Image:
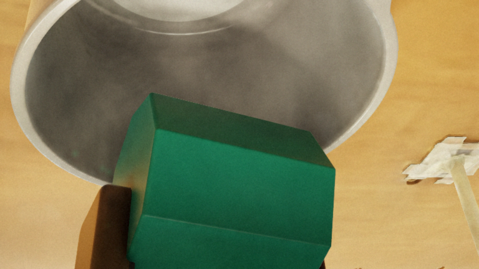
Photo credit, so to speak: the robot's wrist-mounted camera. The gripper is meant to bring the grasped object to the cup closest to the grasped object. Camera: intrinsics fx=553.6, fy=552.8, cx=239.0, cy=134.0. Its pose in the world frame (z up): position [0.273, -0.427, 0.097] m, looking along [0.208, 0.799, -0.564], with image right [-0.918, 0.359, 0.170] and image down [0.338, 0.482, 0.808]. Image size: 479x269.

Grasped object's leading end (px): (221, 122)
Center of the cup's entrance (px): (213, 103)
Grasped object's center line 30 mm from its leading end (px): (206, 258)
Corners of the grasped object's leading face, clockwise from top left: (151, 88), (315, 129), (277, 149), (130, 116)
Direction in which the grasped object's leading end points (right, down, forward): [0.10, -0.94, 0.33]
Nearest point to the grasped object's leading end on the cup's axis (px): (217, 123)
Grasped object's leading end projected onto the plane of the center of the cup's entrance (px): (218, 102)
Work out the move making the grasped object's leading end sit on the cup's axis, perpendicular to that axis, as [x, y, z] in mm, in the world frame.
[1.1, -0.3, 0.0]
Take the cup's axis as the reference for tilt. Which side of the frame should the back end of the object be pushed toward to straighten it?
Right
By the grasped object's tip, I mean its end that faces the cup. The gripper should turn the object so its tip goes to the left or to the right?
So the tip goes to the left.
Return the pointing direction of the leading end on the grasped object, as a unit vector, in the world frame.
[-0.34, -0.16, -0.93]
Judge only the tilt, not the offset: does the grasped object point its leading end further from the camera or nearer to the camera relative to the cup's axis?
Nearer
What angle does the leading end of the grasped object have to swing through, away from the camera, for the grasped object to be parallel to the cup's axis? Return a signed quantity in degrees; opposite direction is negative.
15
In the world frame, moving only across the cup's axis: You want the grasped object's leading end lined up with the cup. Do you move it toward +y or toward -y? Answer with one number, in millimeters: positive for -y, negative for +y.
0.3
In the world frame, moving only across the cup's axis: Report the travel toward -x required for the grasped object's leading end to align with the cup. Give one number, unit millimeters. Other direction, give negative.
-1.1
